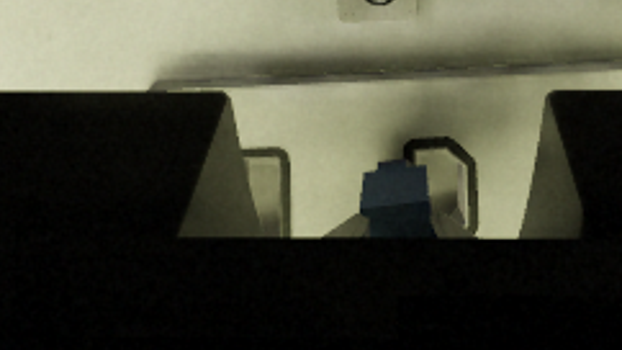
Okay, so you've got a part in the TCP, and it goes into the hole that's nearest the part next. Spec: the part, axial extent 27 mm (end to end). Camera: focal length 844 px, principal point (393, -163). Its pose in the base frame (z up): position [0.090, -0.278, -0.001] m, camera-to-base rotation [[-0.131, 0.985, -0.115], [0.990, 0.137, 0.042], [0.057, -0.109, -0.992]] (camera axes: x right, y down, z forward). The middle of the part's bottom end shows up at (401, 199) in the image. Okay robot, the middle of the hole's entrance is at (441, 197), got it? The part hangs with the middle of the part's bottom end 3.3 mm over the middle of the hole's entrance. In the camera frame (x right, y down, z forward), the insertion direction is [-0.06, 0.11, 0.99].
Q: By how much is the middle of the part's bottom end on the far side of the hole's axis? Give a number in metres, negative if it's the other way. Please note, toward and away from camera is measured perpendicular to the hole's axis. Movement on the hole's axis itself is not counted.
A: -0.0030
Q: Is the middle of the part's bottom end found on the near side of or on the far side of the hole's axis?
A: Near side
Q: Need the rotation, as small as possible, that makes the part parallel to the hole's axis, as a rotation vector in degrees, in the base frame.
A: [-3, -6, 0]
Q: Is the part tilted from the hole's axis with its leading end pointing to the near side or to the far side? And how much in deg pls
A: Near side, 4°
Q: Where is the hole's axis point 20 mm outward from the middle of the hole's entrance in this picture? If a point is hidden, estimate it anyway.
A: (453, 231)
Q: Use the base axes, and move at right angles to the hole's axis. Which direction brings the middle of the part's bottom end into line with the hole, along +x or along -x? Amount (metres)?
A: -x, 0.0005 m
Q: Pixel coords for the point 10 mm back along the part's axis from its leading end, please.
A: (401, 221)
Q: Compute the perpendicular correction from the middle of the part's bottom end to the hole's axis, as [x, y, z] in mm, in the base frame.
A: [-0.5, 8.5, 0.0]
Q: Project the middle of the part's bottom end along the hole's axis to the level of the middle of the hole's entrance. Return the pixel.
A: (400, 194)
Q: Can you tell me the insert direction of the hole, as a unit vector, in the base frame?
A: [0.00, 0.00, -1.00]
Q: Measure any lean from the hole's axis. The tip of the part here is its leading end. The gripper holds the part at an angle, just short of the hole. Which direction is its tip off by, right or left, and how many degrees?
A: Right, 5 degrees
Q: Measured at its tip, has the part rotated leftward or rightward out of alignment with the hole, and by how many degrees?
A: Rightward, 5°
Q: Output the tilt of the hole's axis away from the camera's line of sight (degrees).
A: 18°
